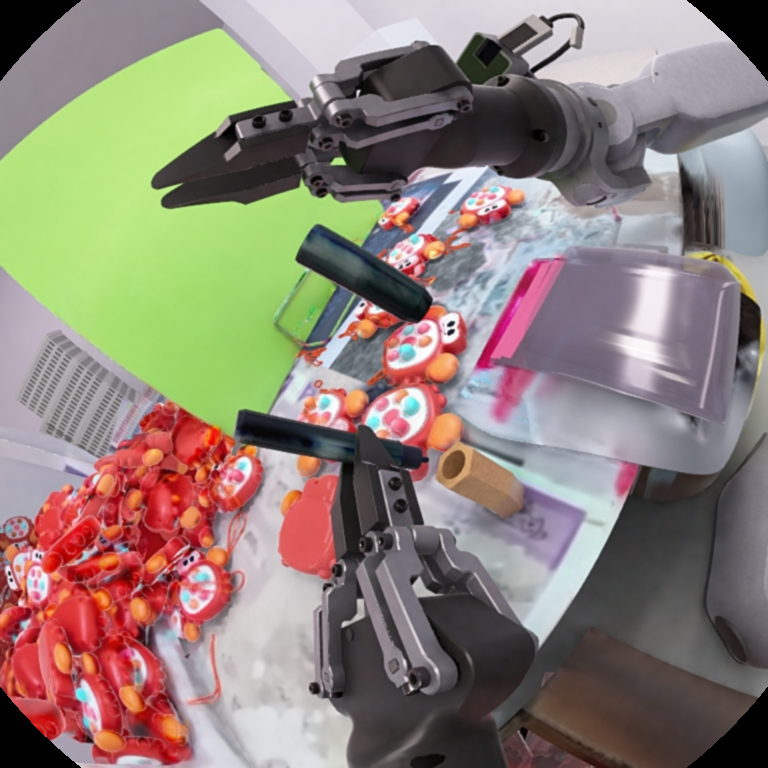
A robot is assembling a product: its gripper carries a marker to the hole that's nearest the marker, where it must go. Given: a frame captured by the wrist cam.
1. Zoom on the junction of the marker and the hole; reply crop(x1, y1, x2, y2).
crop(320, 360, 480, 520)
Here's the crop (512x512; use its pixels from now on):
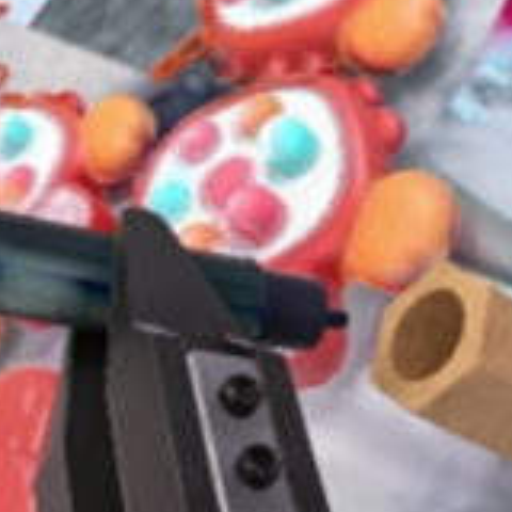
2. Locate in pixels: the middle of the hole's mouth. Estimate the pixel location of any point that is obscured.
(427, 334)
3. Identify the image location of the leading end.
(347, 320)
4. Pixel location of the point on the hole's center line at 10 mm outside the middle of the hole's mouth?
(389, 313)
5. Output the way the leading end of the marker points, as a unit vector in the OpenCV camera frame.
[0.87, 0.24, 0.44]
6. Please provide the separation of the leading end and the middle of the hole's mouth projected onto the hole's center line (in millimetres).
19.2
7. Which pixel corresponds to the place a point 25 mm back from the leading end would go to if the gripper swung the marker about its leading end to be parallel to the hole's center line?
(235, 259)
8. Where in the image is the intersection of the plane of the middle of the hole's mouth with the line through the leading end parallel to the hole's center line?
(423, 360)
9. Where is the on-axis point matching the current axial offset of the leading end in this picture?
(352, 293)
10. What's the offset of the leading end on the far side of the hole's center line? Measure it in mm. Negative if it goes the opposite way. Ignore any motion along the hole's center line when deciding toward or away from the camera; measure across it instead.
-2.7
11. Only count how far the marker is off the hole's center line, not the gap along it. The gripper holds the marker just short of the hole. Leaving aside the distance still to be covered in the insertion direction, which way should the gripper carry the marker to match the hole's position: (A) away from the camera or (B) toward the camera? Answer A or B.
A
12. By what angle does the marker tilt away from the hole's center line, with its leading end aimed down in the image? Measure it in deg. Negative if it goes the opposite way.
-16
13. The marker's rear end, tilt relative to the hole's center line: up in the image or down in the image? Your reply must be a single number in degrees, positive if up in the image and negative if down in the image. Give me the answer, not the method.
-16
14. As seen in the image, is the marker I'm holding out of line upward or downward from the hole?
downward
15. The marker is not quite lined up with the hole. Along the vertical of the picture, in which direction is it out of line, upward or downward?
Downward
